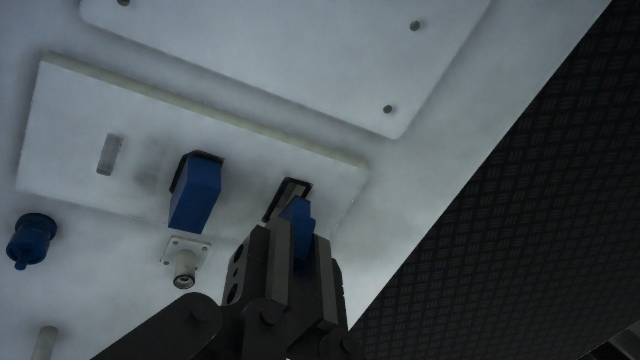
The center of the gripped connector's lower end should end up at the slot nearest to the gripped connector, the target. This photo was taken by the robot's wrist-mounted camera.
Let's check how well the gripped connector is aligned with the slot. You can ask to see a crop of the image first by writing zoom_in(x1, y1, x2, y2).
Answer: zoom_in(240, 150, 340, 250)
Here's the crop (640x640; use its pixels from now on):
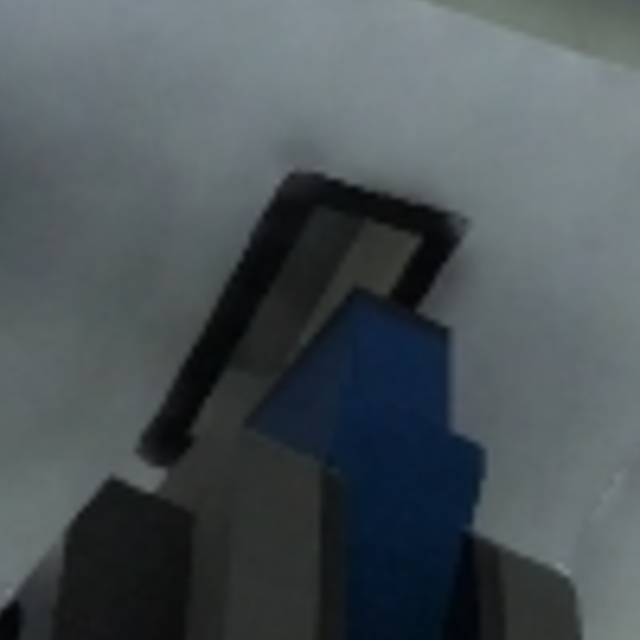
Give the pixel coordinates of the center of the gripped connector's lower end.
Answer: [322, 405]
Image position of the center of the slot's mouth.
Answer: [304, 341]
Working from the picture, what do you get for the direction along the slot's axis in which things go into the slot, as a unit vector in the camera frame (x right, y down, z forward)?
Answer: [-0.19, -0.59, 0.78]
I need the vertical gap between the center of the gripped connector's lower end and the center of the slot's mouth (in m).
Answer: 0.0078 m
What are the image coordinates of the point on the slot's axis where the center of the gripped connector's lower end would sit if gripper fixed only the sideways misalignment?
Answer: [321, 424]
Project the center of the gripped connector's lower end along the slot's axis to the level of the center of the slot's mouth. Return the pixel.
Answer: [304, 321]
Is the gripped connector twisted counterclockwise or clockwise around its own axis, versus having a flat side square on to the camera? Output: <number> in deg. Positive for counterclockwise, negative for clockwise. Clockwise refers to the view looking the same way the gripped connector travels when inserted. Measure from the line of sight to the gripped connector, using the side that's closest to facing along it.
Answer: -29
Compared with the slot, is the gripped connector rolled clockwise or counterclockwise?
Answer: Clockwise
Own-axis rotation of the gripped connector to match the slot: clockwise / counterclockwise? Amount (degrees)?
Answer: Counterclockwise, 6°
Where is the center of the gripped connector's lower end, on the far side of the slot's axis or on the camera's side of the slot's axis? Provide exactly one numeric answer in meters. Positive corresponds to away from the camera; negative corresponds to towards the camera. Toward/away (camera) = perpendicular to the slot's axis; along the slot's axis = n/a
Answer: -0.0015
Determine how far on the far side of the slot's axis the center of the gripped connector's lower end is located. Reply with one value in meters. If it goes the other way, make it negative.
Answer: -0.0015
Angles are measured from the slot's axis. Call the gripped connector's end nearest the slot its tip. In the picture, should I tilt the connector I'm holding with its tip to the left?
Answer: Yes
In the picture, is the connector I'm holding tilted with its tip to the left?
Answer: No
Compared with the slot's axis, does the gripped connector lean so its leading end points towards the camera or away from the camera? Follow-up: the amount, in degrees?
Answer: 0°
